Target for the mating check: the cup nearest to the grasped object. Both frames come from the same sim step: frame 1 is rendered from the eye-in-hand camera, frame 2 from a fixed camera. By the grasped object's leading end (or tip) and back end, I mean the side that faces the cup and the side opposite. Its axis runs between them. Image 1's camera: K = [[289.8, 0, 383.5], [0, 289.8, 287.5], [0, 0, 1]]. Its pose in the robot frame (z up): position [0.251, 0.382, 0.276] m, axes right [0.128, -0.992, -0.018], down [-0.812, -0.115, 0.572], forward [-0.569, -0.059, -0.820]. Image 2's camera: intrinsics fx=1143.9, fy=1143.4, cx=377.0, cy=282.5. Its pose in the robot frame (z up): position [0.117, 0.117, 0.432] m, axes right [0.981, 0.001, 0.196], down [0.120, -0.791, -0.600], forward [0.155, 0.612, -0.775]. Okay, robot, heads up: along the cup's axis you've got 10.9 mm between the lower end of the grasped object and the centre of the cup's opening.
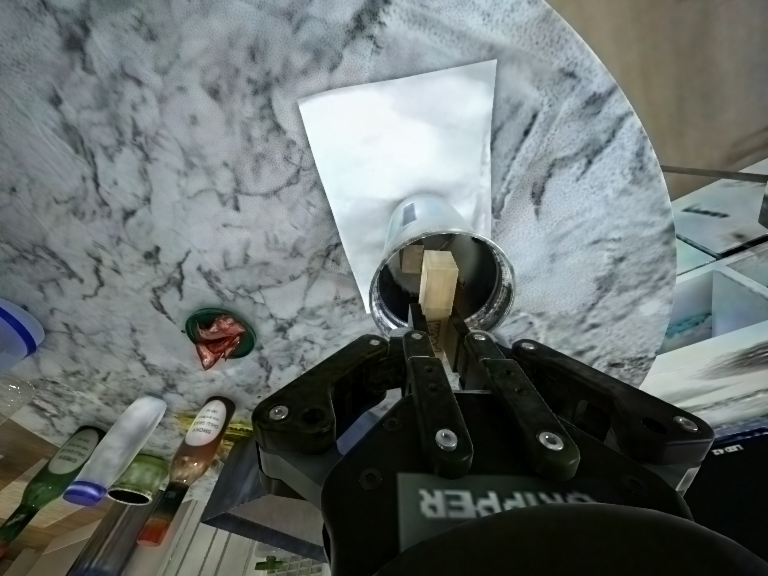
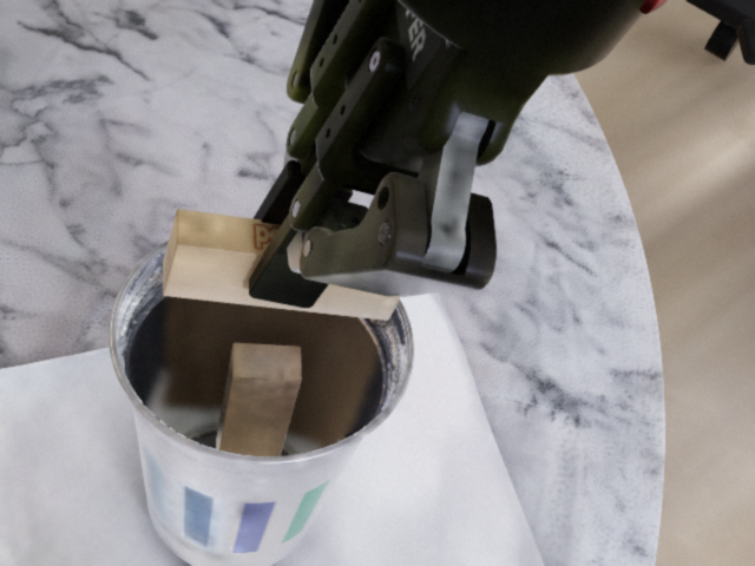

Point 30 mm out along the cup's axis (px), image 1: (449, 332)
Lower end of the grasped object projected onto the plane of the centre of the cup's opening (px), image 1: (428, 296)
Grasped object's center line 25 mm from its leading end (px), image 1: (434, 331)
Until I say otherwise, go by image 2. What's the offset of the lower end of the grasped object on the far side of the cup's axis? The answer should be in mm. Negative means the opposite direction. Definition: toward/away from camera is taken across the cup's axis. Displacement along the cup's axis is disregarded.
10
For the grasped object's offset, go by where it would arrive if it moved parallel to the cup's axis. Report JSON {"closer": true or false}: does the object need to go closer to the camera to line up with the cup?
{"closer": true}
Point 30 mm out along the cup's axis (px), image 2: (277, 277)
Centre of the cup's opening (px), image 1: (441, 300)
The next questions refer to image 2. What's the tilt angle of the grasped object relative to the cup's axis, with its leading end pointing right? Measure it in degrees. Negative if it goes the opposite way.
-6.2
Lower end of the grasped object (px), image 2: (277, 291)
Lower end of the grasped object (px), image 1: (430, 307)
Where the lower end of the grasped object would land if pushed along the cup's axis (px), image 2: (273, 310)
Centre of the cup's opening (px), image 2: (265, 333)
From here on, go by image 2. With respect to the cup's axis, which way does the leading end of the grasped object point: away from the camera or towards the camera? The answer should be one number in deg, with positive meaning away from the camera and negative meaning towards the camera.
-3.1
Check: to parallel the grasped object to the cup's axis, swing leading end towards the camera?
No
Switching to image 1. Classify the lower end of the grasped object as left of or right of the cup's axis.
Left
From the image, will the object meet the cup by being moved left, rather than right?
No
